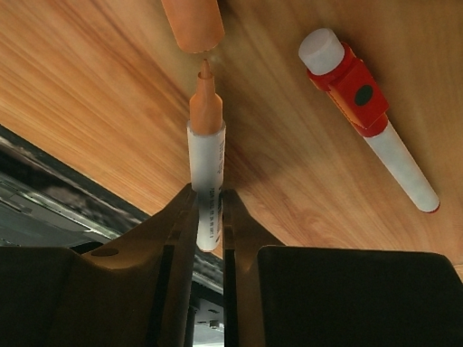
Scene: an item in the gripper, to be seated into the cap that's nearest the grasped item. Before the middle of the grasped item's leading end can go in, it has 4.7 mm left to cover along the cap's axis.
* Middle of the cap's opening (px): [201, 39]
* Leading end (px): [205, 59]
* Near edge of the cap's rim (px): [205, 50]
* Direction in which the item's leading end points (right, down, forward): [0.05, -0.60, -0.79]
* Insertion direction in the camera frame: [-0.21, -0.57, -0.79]
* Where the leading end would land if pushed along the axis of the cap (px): [200, 44]
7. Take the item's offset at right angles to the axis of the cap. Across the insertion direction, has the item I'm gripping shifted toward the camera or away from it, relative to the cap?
It has shifted toward the camera.
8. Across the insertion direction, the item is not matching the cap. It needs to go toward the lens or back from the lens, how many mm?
Back from the lens, 2 mm.
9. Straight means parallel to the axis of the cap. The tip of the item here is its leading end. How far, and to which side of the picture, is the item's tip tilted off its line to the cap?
15° to the right
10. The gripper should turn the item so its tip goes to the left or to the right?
So the tip goes to the left.
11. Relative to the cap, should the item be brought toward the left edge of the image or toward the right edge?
It should be brought toward the right edge.
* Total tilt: 15°
